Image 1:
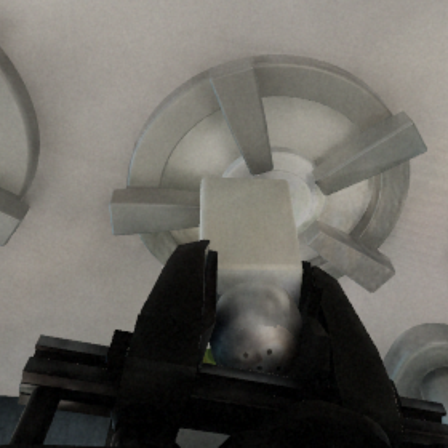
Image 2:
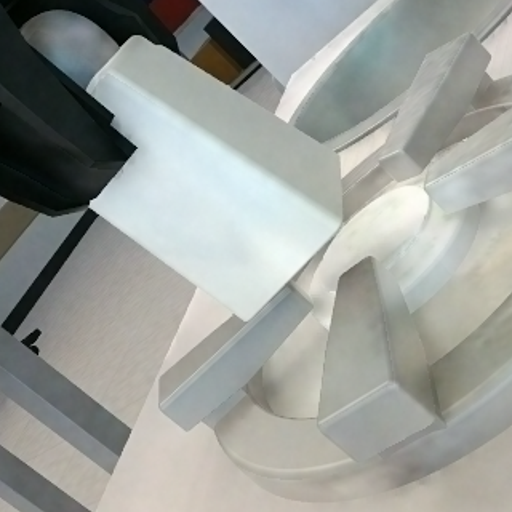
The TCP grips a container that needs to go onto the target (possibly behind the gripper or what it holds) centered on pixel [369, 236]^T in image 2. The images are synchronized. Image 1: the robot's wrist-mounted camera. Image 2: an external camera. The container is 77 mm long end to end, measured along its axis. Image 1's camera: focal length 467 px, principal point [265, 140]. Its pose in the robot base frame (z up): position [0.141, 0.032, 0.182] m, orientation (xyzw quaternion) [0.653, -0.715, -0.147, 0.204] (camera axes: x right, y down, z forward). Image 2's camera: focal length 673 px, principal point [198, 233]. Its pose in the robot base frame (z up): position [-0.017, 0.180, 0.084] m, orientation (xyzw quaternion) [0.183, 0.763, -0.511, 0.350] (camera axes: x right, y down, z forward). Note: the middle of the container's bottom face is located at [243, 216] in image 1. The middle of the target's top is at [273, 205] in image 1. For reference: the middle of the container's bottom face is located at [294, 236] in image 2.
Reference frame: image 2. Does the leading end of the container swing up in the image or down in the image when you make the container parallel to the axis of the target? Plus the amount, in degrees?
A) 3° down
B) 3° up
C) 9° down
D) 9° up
C
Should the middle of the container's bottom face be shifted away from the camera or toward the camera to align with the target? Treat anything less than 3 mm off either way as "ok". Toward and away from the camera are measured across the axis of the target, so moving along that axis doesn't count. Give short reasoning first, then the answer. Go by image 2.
Image 2: leading end at [294, 236], target at [369, 236]
Image 1: leading end at [243, 216], target at [273, 205]
Let g be the gap along the axis, d the offset away from image 2's camera, and s the offset downward in image 2
s ≈ 12.8 mm
In image 2 it looks 12.1 mm out along the axis: 0.91 g + 0.41 d - 0.02 s = 12.1
In image 1 it looks -13.1 mm across the axis (right is positive): 0.99 d - 0.13 s = -13.1
Solving: g = 18.8 mm, d = -11.6 mm
So: Away
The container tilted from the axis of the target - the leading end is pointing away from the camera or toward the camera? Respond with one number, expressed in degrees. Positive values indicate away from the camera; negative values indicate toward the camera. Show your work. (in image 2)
Leading end at [294, 236]
30 mm back along its center line: [190, 166]
If it were straight, that would be at [203, 150]
The difference has a component of 0.6 px away from the camera
At about 0.74 px/mm, that's 0.6 / 0.74 = 0.8 mm
Its back end leans asin(0.8 / 30) = 2° that way, so its leading end points toward the camera
So: -2
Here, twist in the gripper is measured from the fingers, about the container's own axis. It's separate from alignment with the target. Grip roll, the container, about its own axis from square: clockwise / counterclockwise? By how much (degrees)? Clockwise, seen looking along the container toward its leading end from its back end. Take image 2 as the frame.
12° counterclockwise
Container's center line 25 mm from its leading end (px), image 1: [245, 250]
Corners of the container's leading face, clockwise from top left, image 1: [201, 176], [289, 178], [282, 254], [199, 253]
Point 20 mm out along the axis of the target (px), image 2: [317, 184]
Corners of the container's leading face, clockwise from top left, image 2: [341, 152], [344, 225], [244, 326], [257, 245]
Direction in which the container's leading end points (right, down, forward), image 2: [0.82, 0.54, 0.18]
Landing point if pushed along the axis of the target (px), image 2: [347, 286]
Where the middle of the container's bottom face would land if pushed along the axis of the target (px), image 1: [240, 190]
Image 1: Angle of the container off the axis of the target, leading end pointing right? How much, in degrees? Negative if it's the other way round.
0
